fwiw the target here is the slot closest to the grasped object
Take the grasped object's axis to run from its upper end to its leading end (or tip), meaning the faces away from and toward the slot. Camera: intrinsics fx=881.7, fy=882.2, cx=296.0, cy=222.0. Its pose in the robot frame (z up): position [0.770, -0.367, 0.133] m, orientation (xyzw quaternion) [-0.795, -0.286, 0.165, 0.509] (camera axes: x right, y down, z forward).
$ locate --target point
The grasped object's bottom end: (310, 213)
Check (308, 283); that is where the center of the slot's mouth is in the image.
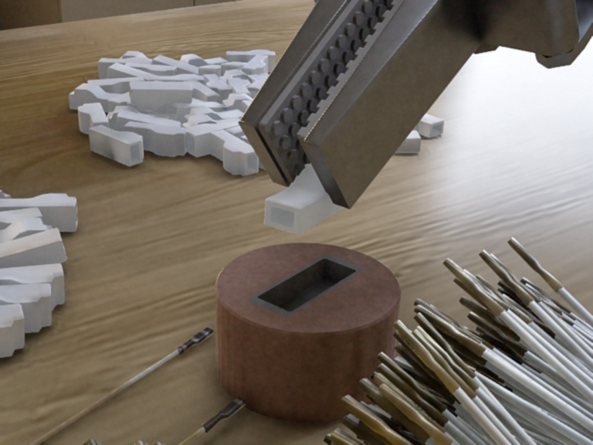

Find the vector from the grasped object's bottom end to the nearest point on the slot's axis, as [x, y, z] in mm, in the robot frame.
[-0.1, 0.4, 0.0]

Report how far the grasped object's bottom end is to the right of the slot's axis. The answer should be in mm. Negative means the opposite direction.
0

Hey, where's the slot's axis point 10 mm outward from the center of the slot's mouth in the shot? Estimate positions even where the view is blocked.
(309, 248)

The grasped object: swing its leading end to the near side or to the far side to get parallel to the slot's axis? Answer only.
Far side

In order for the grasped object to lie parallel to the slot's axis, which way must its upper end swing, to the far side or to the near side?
Near side

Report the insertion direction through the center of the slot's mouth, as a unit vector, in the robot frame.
[0.00, 0.00, -1.00]

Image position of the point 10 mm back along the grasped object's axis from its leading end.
(313, 174)

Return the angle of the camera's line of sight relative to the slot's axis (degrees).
60.8°

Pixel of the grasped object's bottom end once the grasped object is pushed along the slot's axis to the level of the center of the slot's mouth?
(307, 284)

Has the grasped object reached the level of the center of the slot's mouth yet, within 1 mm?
No

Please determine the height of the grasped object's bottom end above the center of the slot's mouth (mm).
19 mm

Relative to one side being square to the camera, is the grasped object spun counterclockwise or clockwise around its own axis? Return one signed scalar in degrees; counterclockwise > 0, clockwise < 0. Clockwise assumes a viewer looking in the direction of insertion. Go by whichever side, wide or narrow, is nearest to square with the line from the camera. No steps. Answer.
-28.1

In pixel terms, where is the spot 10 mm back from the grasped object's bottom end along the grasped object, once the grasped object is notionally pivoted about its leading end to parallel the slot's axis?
(311, 175)

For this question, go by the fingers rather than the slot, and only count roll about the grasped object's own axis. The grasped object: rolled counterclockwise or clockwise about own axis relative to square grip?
Counterclockwise

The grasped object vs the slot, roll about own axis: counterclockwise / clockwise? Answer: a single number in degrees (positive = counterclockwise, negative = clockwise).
+7.8

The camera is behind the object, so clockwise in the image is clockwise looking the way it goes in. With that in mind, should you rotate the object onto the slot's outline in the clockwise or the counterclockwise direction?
Rotate it in the clockwise direction.

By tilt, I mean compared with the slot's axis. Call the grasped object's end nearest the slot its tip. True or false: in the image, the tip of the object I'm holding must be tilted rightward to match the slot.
True

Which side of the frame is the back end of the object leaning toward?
Right
